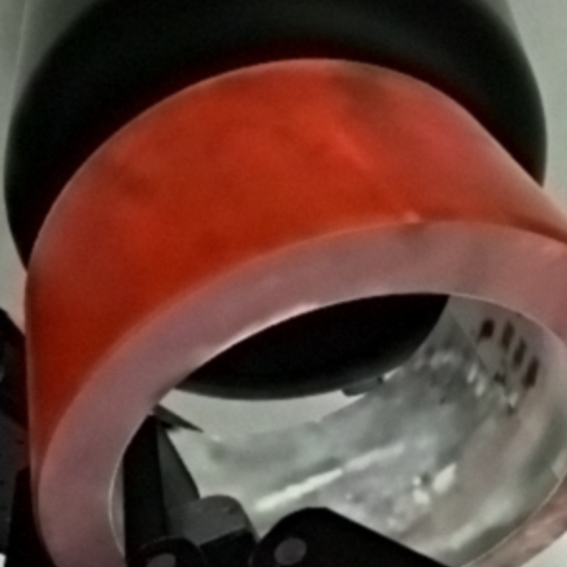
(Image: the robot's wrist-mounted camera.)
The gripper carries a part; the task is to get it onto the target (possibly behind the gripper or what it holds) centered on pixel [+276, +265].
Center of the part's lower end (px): (274, 302)
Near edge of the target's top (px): (260, 91)
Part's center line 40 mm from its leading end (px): (333, 447)
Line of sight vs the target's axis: 43 degrees
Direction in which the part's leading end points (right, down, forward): [-0.16, -0.69, 0.71]
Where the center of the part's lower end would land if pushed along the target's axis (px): (270, 260)
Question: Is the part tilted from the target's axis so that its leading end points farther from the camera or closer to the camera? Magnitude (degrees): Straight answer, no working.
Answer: Farther, 6 degrees
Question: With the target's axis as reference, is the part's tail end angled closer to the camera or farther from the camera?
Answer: Closer
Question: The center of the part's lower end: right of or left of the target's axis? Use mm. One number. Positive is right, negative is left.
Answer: -1.1
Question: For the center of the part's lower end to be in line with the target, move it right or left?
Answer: Right
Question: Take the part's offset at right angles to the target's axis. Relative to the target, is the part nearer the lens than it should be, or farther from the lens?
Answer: Nearer
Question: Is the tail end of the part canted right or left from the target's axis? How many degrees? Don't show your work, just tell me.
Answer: Right, 11 degrees
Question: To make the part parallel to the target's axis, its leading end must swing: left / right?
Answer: Right
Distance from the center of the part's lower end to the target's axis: 2.0 mm
